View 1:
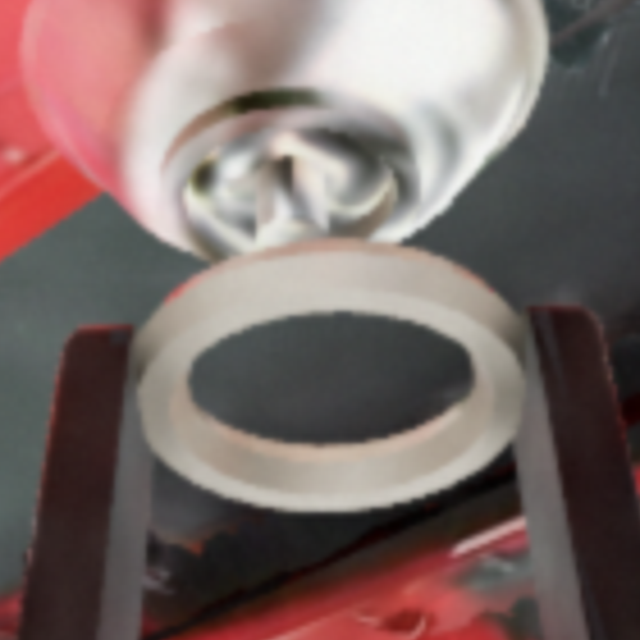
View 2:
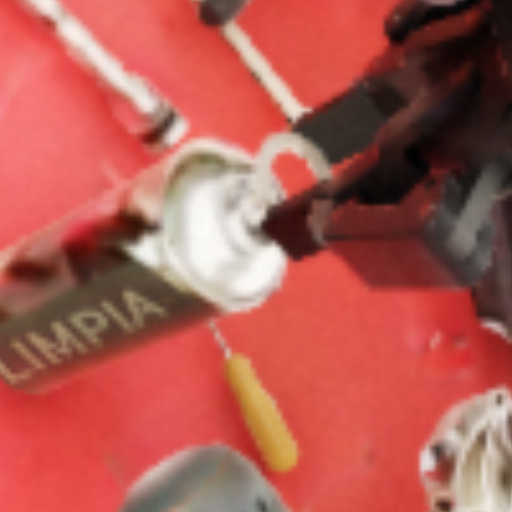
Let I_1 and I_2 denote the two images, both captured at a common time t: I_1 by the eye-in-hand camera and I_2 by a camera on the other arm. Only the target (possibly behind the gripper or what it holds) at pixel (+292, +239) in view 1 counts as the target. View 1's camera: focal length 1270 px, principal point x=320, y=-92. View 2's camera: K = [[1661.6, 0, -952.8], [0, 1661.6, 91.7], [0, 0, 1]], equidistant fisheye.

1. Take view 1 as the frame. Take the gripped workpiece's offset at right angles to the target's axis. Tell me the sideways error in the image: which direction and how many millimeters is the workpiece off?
Right, 3 mm
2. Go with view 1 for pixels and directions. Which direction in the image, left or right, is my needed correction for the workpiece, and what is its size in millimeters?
Left, 3 mm
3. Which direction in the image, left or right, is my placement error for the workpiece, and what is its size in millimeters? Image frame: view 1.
Right, 3 mm
